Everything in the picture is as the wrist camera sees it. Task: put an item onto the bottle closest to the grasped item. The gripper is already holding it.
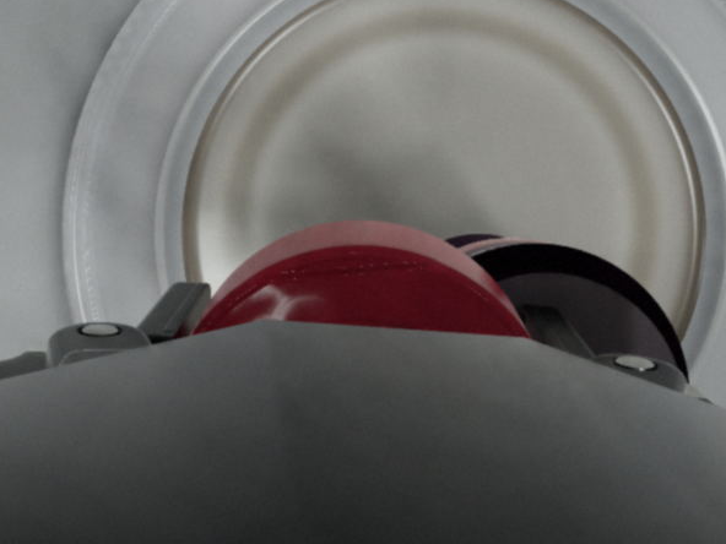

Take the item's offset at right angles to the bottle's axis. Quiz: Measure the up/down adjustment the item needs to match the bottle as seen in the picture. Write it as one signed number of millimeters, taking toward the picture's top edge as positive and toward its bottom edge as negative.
-5 mm

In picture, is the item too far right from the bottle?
No

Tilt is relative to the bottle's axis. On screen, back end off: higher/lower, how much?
Lower, 7°

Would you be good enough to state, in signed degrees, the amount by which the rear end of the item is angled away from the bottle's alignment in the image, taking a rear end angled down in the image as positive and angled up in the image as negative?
+7°

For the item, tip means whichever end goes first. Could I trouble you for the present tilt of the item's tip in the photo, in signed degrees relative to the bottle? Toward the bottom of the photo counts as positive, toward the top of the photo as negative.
-7°
